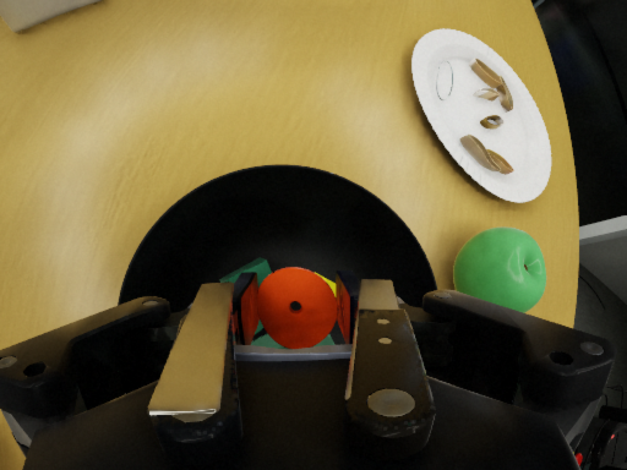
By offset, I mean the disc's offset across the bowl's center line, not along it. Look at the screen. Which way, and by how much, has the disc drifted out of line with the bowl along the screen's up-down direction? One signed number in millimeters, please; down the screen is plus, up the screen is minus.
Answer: -14.4 mm

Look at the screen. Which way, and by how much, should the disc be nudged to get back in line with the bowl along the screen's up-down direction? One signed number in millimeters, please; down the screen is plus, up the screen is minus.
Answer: +14.4 mm

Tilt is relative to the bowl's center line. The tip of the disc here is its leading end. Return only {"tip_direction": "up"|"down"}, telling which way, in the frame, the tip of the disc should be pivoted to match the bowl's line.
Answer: {"tip_direction": "down"}

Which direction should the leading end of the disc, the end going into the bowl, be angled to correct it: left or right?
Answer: left

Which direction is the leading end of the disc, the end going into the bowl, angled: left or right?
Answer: right

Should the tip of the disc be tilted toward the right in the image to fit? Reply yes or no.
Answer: no
